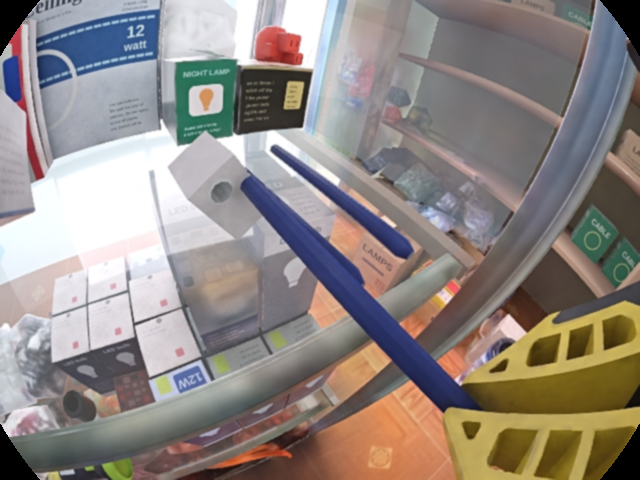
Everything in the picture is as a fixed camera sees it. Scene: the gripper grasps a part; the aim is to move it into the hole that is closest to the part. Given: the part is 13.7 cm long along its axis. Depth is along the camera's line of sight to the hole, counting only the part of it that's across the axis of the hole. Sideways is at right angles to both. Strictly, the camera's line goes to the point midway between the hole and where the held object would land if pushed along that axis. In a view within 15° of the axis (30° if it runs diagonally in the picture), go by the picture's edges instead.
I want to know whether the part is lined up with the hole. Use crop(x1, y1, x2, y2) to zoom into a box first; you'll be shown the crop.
crop(190, 140, 300, 250)
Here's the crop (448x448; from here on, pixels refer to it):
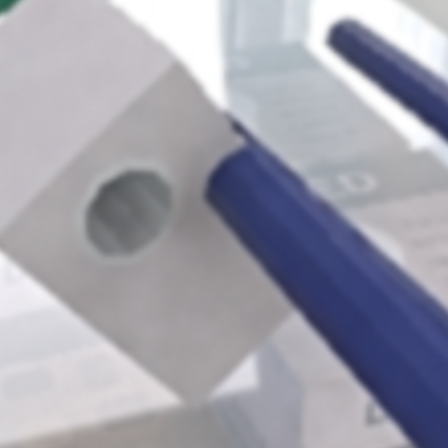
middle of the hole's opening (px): (129, 213)
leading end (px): (238, 178)
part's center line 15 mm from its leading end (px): (324, 273)
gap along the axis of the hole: 2.0 mm
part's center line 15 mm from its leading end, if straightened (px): (321, 253)
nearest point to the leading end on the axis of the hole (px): (137, 223)
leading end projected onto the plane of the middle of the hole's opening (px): (229, 170)
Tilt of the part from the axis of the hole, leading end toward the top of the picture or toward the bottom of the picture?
up
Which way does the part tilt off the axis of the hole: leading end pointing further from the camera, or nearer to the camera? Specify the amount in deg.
9° nearer
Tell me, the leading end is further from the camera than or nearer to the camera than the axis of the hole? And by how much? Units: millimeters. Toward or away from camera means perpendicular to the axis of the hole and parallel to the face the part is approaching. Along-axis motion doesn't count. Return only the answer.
5.3 mm further
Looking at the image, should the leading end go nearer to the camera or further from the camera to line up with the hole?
nearer
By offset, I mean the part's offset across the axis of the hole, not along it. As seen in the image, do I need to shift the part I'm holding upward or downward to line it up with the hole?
downward
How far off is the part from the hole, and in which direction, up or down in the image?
9.8 mm up
